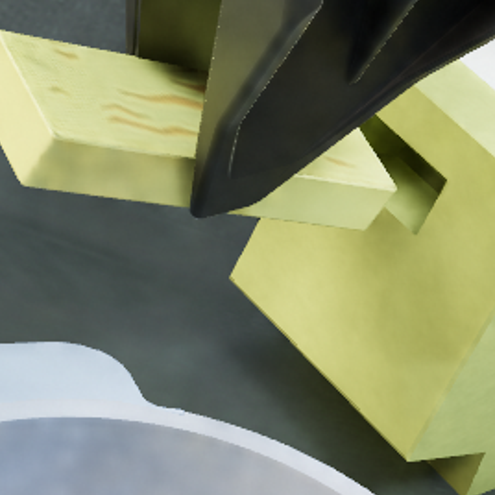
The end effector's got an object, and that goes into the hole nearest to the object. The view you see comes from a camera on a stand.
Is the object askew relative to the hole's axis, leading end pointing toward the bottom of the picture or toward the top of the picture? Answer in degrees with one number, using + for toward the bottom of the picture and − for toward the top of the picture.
+5

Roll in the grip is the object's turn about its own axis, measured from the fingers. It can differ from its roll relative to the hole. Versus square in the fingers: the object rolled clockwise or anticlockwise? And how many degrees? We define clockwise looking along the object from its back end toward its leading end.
anticlockwise, 1 degree

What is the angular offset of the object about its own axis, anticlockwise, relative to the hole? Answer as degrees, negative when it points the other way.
-10

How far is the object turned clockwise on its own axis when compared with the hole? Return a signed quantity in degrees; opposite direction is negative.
+10

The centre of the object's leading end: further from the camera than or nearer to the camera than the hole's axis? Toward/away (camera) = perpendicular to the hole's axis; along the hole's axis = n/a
nearer

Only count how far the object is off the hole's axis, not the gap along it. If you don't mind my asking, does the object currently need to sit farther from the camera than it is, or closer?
farther

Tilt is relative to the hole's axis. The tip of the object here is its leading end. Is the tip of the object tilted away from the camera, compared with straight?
No

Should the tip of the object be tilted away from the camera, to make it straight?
Yes

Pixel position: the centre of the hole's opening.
(386, 166)

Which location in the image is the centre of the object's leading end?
(352, 162)

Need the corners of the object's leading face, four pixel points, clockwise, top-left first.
(338, 94), (400, 190), (366, 232), (306, 136)

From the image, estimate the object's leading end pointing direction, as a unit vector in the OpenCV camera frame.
[0.72, 0.07, 0.69]

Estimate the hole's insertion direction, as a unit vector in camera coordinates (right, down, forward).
[0.66, -0.03, 0.75]

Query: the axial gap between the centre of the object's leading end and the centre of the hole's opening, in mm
11.7 mm

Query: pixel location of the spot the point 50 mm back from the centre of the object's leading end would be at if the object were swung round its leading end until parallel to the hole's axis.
(152, 156)

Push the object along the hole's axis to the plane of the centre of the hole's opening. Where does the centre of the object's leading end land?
(393, 164)

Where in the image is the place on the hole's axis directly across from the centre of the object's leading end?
(345, 164)

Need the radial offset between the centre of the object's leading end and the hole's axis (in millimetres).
1.8 mm
